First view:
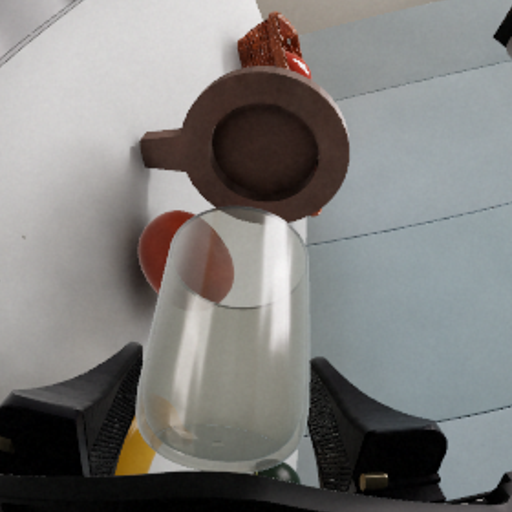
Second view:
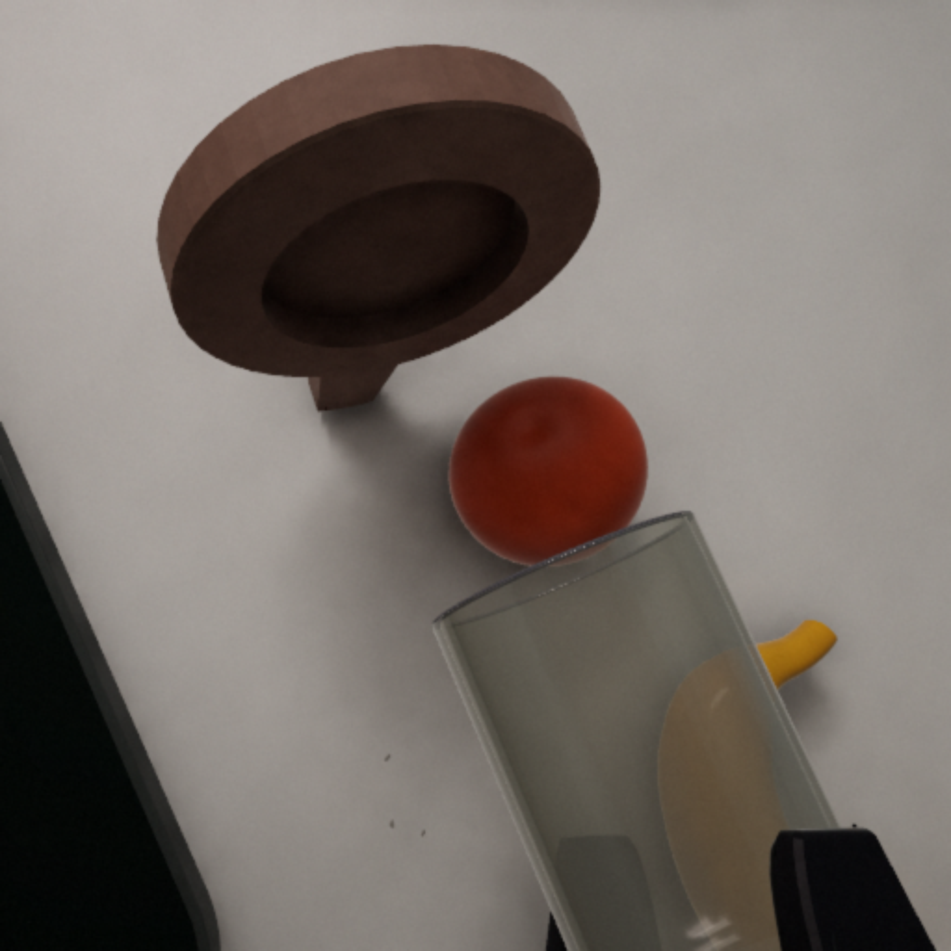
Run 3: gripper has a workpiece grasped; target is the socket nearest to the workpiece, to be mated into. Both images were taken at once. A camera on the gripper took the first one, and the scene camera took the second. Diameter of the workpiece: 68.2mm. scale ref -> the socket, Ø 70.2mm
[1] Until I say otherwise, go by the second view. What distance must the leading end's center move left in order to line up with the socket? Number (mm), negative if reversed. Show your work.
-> Leading end at (561, 570), socket at (400, 278)
Gap along the axis ≈ 83.3 mm
Pushed straight in, it lands at (450, 277)
Its miss has a component of 47.2 px right
Scale that way ≈ 3.79 px/mm
Offset = 47.2 / 3.79 = 12.5 mm
Answer: +12.5

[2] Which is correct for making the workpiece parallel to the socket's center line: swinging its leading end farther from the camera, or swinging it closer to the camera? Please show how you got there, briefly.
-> Leading end at (561, 570)
50 mm back along its center line: (653, 778)
If it were straight, that would be at (639, 777)
The difference has a component of 7.1 px closer to the camera
At about 1.5 px/mm, that's 7.1 / 1.5 = 4.7 mm
Its back end leans asin(4.7 / 50) = 5° that way, so its leading end points farther from the camera
Answer: closer

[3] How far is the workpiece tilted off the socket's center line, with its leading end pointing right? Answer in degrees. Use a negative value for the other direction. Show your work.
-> Leading end at (561, 570)
50 mm back along its center line: (653, 778)
If it were straight, that would be at (639, 777)
The difference has a component of 12.0 px right
At about 4.44 px/mm, that's 12.0 / 4.44 = 2.7 mm
Its back end leans asin(2.7 / 50) = 3° that way, so its leading end points left
Answer: -3

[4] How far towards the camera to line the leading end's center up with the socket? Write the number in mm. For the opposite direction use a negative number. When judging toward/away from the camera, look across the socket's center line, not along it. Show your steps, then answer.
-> The second view: leading end at (561, 570), socket at (400, 278)
The first view: leading end at (238, 262), socket at (262, 155)
Let g be the gap along the axis, d the offset away from the second view's camera, and s the offset to the right in the second view
s ≈ 12.5 mm
In the second view it looks 76.6 mm out along the axis: 0.87 g + 0.49 d - 0.02 s = 76.6
In the first view it looks 2.4 mm across the axis (right is positive): -0.72 d + 0.7 s = 2.4
Solving: g = 83.4 mm, d = 8.8 mm
Answer: +8.8

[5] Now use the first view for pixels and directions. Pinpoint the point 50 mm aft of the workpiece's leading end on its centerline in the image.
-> (230, 343)

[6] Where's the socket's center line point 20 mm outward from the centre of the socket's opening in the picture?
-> (258, 171)

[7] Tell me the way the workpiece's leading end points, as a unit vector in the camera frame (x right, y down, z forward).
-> [0.08, -0.47, 0.88]

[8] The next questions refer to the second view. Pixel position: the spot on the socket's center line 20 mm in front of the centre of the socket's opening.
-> (425, 347)

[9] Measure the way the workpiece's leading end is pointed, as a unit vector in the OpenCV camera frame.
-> [-0.37, -0.88, 0.29]

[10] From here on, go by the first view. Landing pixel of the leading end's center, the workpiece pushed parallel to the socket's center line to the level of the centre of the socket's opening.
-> (261, 176)
